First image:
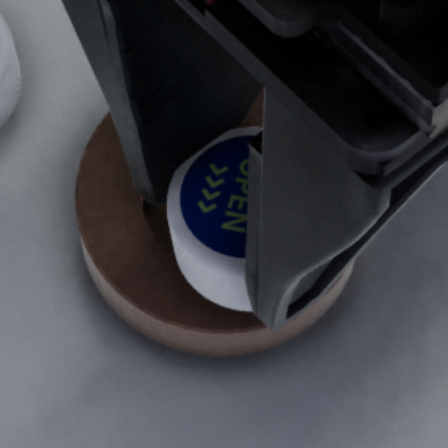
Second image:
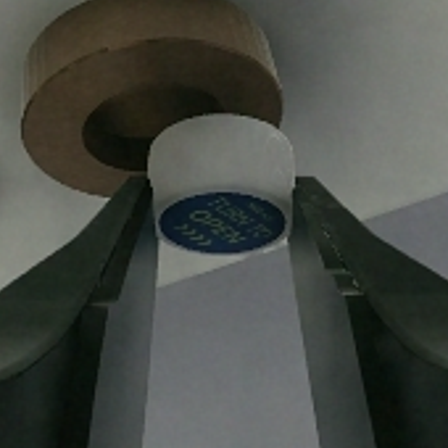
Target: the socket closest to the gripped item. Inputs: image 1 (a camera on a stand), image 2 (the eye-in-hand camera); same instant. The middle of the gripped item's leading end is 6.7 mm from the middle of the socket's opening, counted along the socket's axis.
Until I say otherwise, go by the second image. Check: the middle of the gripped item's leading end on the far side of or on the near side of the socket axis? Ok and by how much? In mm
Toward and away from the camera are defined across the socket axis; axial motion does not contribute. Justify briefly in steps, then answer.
The second image: leading end at (220, 156), socket at (155, 131)
The first image: leading end at (255, 237), socket at (222, 192)
Let g be the gap along the axis, d the offset away from the second image's camera, and s the offset to the right in the second image
s ≈ 12.8 mm
In the second image it looks 7.1 mm out along the axis: 0.81 g + 0.59 d - 0.03 s = 7.1
In the first image it looks -8.0 mm out along the axis: 0.39 g - 0.65 d - 0.65 s = -8.0
Solving: g = 6.7 mm, d = 3.5 mm
Answer: 3.5 mm to the far side
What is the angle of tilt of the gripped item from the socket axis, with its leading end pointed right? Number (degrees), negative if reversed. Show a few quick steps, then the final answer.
Leading end at (220, 156)
10 mm back along its center line: (221, 198)
If it were straight, that would be at (229, 197)
The difference has a component of 7.4 px left
At about 4.96 px/mm, that's 7.4 / 4.96 = 1.5 mm
Its rear end leans asin(1.5 / 10) = 9° that way, so its leading end points right
Answer: 9
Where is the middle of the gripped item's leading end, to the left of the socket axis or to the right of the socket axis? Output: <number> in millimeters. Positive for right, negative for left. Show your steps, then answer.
Leading end at (220, 156), socket at (155, 131)
Gap along the axis ≈ 6.7 mm
Pushed straight in, it lands at (215, 131)
Its miss has a component of 59.3 px right
Scale that way ≈ 4.64 px/mm
Offset = 59.3 / 4.64 = 12.8 mm
Answer: 12.8
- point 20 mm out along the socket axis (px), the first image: (224, 148)
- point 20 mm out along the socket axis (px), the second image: (166, 214)
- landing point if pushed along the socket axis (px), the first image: (254, 250)
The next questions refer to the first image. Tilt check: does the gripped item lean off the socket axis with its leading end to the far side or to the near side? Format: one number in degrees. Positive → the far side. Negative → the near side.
-6
